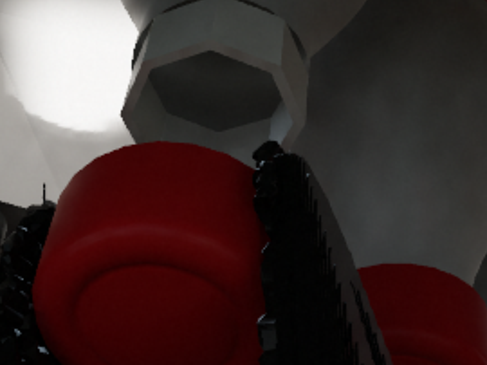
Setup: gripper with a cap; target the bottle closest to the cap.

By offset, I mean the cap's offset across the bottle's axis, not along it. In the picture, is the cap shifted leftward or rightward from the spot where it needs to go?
It's shifted leftward.

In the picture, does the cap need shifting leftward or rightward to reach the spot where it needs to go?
It needs shifting rightward.

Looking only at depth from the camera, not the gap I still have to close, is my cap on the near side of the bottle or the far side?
It's on the far side.

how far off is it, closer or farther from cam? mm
farther, 4.1 mm

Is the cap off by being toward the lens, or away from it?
Away from the lens, 4.1 mm.

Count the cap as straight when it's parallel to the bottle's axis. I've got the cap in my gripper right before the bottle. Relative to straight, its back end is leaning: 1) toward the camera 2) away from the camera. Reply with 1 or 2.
1
